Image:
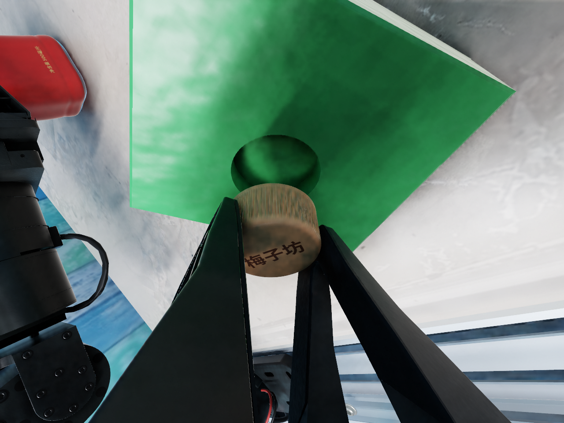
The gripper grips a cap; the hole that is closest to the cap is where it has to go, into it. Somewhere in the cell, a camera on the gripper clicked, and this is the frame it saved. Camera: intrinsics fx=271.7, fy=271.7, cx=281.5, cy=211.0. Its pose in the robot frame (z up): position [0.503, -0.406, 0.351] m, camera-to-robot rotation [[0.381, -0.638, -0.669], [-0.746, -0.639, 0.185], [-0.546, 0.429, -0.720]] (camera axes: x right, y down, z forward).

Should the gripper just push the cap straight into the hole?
No. Shift the cap 2 mm right and 6 mm toward the camera. Then slide it straight in.

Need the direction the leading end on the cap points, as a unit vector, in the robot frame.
[-0.03, 0.62, -0.78]

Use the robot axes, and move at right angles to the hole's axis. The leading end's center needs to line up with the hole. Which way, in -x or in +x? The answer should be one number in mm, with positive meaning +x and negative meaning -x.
6

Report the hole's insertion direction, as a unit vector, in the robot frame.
[0.00, 0.62, -0.79]
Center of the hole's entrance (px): (276, 174)
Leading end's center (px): (271, 217)
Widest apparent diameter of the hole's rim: 90 px
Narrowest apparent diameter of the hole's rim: 70 px
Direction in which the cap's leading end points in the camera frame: [-0.05, -0.71, 0.70]
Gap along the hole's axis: 15 mm
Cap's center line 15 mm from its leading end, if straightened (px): (272, 254)
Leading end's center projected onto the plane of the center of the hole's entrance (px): (271, 186)
